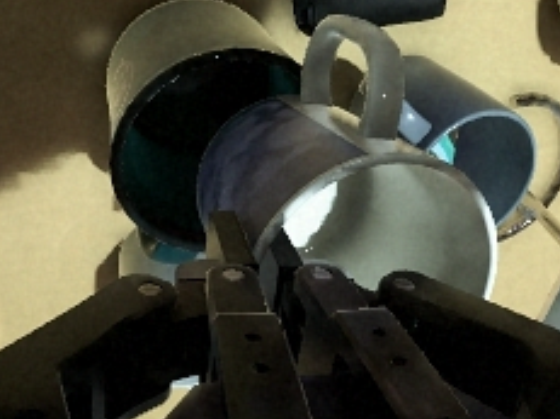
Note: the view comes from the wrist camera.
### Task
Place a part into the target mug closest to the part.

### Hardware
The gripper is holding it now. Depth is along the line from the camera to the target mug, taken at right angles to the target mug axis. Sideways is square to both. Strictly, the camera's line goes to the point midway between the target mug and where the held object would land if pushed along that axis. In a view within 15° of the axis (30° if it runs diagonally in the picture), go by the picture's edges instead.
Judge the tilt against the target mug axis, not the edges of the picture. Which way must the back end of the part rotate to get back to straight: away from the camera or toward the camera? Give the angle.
Away from the camera, 15°
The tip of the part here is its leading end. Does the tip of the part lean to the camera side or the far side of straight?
It leans to the far side, by 15°.
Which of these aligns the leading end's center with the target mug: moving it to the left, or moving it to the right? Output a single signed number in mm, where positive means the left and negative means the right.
17
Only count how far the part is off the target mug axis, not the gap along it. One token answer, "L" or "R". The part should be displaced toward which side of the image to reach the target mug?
L
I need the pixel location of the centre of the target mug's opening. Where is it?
[231, 163]
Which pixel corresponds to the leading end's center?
[287, 186]
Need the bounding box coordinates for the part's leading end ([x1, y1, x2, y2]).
[196, 95, 371, 269]
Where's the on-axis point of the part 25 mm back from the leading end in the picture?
[305, 207]
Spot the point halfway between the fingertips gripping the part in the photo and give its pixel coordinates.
[238, 241]
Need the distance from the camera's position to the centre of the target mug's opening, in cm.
26.1 cm
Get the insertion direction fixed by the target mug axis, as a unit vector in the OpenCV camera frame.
[-0.12, -0.53, 0.84]
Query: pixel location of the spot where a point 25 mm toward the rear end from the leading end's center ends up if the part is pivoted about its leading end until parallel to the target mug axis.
[307, 223]
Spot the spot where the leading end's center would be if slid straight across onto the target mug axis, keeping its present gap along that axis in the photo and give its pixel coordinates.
[244, 192]
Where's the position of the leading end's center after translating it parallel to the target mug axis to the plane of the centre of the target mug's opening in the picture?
[271, 157]
